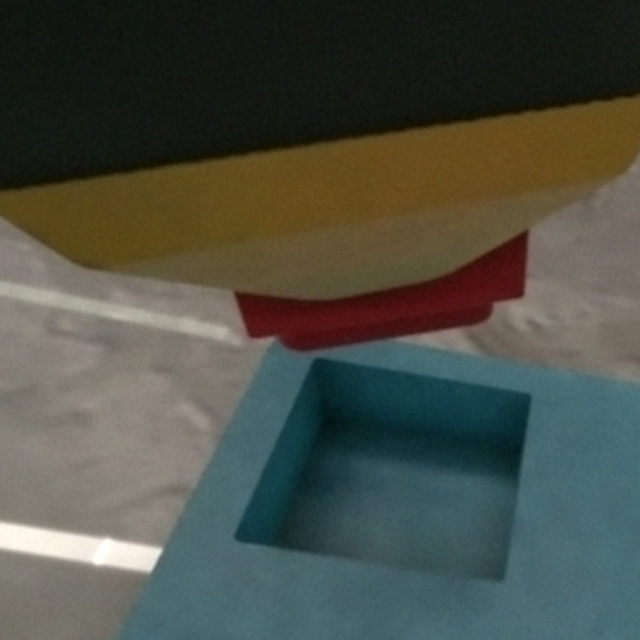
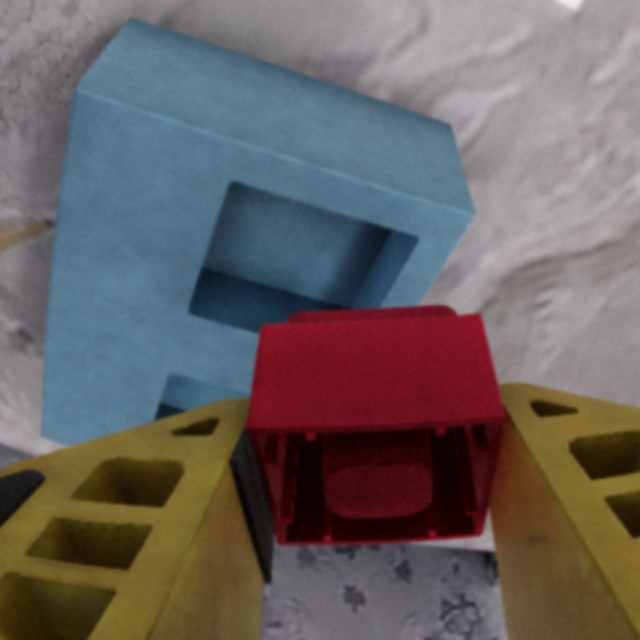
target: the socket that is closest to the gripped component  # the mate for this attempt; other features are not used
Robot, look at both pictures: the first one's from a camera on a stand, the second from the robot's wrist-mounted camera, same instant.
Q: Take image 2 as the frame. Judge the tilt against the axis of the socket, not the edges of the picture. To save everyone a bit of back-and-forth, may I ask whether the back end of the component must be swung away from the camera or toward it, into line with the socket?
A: Away
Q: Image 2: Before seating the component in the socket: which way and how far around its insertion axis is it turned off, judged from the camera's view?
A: counterclockwise 24.2°
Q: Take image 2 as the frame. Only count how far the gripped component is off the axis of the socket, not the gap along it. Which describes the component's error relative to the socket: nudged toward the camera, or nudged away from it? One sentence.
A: It's nudged toward the camera.
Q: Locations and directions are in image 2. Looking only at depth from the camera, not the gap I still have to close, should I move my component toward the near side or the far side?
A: Toward the far side.
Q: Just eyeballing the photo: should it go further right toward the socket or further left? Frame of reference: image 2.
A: It should go further left.
